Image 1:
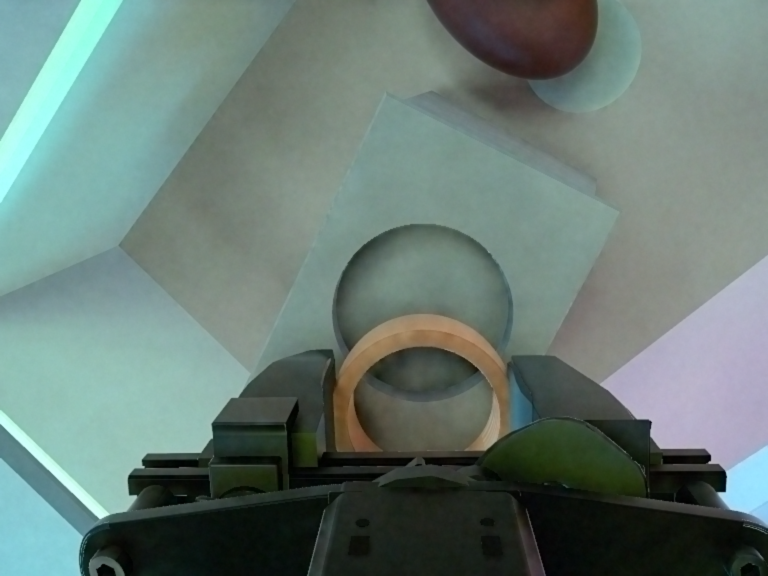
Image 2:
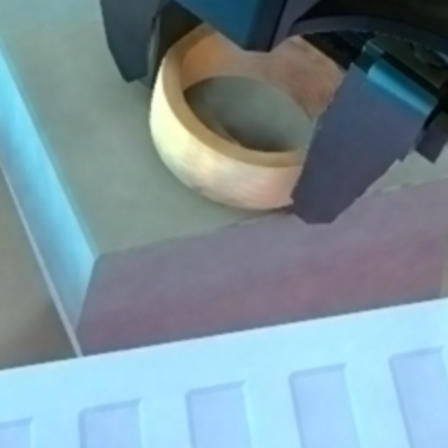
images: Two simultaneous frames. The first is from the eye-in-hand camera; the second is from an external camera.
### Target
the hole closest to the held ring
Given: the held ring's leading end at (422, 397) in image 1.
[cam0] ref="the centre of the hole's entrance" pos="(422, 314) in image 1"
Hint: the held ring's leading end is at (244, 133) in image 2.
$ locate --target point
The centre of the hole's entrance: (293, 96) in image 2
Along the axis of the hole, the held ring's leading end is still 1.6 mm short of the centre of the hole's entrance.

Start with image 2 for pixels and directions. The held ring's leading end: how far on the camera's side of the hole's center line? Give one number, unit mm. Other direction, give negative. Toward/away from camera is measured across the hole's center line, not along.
17.9
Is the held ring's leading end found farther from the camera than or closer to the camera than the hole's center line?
Closer
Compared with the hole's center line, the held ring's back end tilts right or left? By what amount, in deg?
1° left
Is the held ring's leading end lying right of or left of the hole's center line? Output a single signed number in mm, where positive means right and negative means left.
-6.9
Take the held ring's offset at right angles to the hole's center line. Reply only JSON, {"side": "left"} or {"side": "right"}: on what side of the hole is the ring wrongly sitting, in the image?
{"side": "left"}
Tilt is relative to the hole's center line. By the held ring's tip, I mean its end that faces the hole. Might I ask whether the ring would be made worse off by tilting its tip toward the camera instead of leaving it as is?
No
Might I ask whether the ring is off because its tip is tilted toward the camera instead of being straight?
No
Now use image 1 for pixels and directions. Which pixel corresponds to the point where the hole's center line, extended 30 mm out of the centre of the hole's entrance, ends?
(424, 341)
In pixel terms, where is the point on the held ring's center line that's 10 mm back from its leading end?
(423, 412)
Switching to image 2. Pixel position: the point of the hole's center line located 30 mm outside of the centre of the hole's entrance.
(334, 1)
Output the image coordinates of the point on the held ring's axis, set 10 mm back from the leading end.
(254, 103)
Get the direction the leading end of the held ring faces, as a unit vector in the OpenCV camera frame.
[-0.33, 0.54, 0.77]
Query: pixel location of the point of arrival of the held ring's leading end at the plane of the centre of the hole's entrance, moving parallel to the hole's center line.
(242, 138)
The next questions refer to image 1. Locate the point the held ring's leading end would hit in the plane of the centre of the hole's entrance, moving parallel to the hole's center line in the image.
(422, 395)
